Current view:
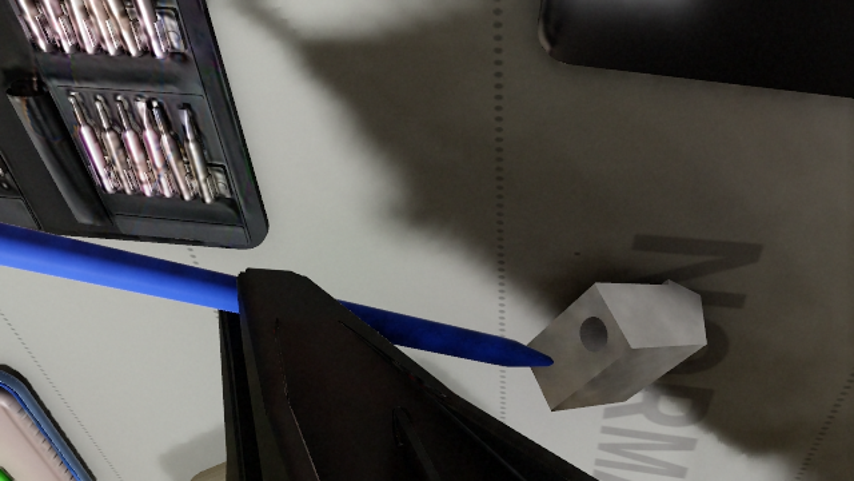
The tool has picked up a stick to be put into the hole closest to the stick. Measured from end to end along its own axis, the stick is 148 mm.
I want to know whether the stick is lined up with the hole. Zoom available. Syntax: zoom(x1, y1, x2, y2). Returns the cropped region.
zoom(430, 230, 660, 460)
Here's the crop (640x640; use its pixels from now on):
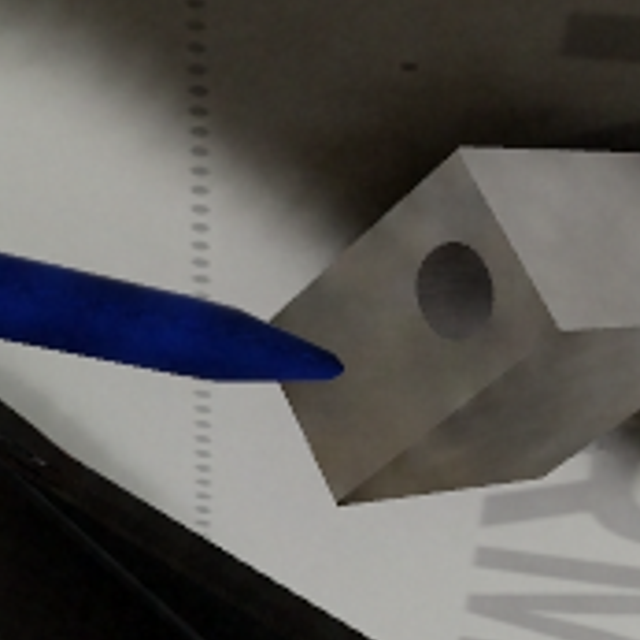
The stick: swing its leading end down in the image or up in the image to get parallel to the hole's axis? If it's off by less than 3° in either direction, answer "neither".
Up
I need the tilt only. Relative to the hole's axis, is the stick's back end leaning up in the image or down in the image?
Up
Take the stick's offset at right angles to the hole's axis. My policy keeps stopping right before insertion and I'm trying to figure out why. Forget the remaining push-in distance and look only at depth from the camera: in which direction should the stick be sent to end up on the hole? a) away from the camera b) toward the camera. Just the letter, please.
b
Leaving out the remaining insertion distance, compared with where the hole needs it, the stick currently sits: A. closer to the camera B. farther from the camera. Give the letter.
B
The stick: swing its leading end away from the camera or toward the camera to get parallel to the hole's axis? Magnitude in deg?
5° away
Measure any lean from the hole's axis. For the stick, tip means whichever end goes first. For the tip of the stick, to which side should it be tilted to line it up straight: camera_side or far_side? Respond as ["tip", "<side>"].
["tip", "far_side"]
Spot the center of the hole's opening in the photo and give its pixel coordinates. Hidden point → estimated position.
x=454, y=291
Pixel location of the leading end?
x=339, y=368
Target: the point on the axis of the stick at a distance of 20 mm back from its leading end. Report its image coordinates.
x=148, y=328
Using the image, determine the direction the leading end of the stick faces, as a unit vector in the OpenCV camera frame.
[0.84, 0.25, 0.48]
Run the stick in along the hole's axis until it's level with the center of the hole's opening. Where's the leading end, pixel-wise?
x=404, y=364
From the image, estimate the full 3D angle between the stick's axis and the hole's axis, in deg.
13
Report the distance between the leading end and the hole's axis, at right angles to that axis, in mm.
8
